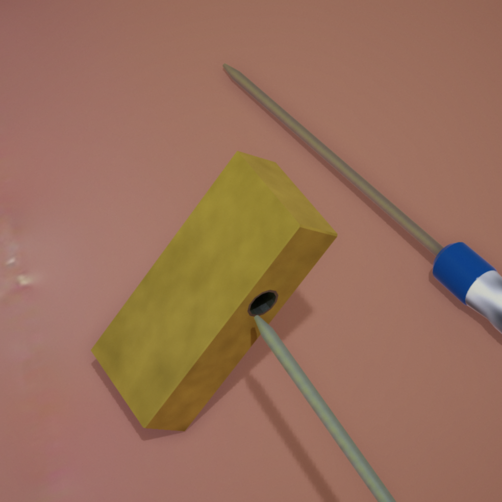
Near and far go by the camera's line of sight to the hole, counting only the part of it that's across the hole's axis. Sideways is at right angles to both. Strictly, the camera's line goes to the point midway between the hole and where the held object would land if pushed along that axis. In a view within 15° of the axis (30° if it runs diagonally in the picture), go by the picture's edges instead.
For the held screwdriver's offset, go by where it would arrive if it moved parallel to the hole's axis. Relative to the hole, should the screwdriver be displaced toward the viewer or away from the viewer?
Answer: Away from the viewer

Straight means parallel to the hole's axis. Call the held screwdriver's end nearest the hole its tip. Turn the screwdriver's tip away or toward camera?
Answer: toward

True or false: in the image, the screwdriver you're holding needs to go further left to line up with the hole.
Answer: False

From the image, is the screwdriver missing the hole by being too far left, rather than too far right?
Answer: Yes

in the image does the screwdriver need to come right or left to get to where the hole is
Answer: right

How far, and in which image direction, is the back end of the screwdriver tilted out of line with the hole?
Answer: 2° to the left

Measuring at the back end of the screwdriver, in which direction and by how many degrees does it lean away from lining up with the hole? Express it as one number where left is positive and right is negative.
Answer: +2°

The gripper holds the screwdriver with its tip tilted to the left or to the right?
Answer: The tip is tilted to the right.
